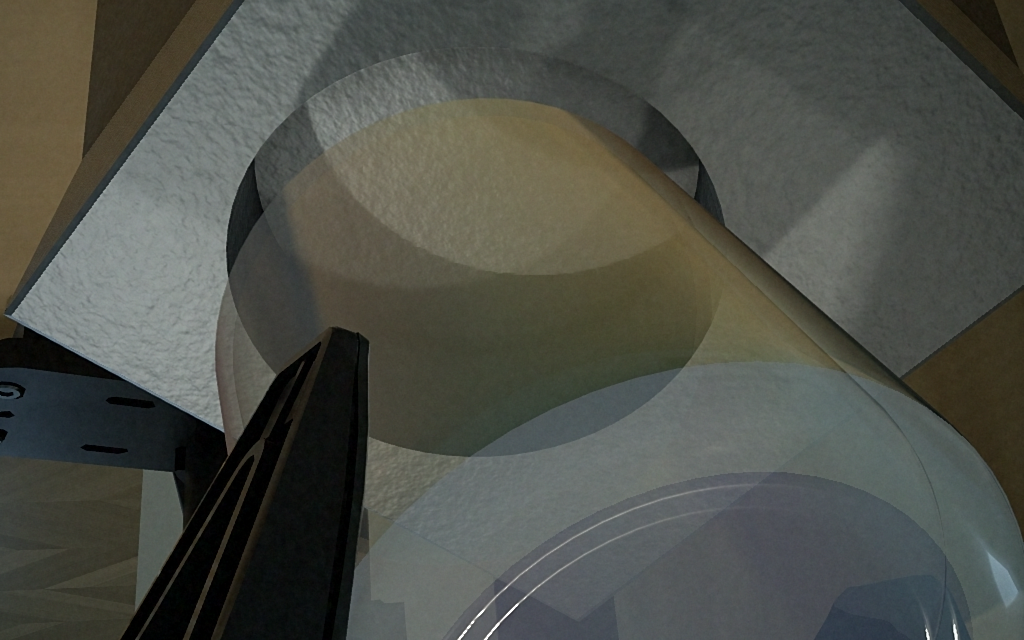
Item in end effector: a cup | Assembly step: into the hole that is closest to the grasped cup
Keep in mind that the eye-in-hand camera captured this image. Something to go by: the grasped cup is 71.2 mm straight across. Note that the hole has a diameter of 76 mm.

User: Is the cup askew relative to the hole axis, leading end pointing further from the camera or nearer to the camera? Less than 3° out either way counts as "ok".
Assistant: further

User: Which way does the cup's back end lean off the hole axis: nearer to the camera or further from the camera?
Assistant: nearer

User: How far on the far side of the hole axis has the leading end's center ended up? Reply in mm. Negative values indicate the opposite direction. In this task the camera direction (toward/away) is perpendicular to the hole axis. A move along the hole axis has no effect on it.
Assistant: -0.8

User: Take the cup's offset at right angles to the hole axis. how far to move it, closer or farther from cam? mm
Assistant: farther, 0.8 mm

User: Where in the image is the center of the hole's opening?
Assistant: x=478, y=277

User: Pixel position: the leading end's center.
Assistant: x=475, y=349

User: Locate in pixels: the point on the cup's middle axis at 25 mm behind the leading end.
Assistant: x=521, y=431

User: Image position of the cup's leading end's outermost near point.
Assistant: x=459, y=99

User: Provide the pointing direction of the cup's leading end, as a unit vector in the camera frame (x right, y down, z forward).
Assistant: [-0.25, -0.38, 0.89]

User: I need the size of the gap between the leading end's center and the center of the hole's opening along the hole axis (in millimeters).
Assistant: 18.4 mm

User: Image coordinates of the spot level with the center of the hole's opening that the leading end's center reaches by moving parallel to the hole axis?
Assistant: x=475, y=273

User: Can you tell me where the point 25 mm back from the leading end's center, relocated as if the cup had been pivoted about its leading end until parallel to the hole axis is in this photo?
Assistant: x=475, y=476

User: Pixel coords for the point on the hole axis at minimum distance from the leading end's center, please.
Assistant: x=478, y=353
